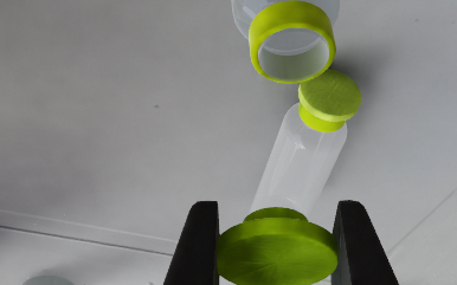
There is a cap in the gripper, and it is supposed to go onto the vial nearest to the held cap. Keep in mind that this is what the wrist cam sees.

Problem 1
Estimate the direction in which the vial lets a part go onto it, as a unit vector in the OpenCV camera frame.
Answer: [-0.15, -0.73, 0.67]

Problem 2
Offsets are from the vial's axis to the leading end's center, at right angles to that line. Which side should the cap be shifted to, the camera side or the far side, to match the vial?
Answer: The camera side, 4.7 mm.

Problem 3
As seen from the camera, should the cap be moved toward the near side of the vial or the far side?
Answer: near

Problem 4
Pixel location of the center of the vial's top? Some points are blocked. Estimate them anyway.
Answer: [293, 55]

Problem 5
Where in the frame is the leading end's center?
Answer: [275, 222]

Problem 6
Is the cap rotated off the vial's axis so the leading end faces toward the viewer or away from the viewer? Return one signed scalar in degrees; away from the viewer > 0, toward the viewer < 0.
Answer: -4

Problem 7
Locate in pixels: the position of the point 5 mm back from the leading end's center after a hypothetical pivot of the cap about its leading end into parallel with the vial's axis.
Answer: [279, 253]

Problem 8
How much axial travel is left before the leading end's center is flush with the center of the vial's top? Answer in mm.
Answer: 28.5 mm

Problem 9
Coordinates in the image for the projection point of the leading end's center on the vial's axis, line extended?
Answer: [316, 198]

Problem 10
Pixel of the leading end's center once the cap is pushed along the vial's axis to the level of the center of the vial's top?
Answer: [259, 80]

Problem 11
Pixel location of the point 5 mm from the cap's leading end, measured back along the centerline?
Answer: [276, 254]

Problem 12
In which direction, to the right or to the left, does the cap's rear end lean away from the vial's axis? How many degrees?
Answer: 6° left

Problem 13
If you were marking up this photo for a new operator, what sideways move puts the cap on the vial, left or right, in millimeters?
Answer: Right, 6.2 mm

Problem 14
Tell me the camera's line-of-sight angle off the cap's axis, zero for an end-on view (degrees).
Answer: 61

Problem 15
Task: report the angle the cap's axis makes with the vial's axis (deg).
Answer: 7
